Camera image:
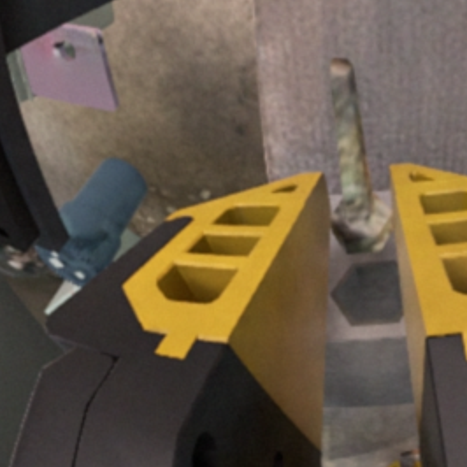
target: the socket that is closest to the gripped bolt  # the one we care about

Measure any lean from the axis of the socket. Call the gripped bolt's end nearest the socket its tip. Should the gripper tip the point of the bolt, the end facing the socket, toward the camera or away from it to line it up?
Toward the camera
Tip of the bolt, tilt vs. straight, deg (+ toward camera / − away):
-6°
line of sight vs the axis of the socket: 37 degrees
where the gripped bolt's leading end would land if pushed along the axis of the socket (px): (370, 271)
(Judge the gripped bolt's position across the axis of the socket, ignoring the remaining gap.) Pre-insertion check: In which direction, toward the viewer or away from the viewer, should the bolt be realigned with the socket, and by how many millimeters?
Toward the viewer, 7.1 mm
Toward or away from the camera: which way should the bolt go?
Toward the camera
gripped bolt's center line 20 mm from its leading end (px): (350, 172)
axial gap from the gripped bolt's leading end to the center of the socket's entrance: 15.8 mm
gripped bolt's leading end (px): (362, 230)
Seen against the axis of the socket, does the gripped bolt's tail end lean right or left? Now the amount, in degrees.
1 degree left
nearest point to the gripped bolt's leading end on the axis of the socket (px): (366, 251)
